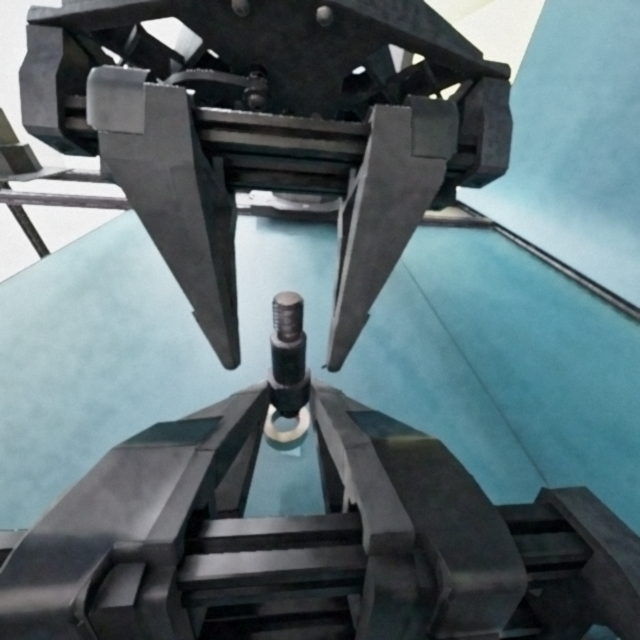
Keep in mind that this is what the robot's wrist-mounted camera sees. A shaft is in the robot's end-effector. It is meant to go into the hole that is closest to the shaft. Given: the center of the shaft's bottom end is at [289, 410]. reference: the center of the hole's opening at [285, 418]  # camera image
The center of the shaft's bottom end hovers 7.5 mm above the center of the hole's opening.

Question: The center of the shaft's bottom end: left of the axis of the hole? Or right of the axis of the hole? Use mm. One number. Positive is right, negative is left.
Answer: 1.8
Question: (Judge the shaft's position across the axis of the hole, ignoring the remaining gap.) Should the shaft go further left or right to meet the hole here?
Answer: left
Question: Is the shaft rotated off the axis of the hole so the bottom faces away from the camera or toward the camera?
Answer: toward
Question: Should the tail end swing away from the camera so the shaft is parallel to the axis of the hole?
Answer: no
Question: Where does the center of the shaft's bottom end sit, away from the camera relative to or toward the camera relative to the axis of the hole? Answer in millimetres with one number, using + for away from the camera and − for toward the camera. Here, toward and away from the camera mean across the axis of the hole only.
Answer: 0.1
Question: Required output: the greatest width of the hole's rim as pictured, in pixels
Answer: 30 px
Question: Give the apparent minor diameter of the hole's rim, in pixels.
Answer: 26 px
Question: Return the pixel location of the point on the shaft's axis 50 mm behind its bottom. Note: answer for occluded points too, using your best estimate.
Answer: [288, 332]
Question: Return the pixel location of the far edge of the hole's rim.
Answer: [285, 405]
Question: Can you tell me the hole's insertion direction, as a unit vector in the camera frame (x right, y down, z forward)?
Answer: [-0.07, 0.78, 0.62]
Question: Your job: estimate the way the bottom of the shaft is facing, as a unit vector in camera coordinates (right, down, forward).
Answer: [-0.06, 0.82, 0.57]
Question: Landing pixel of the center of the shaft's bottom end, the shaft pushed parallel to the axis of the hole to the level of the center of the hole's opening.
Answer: [289, 418]
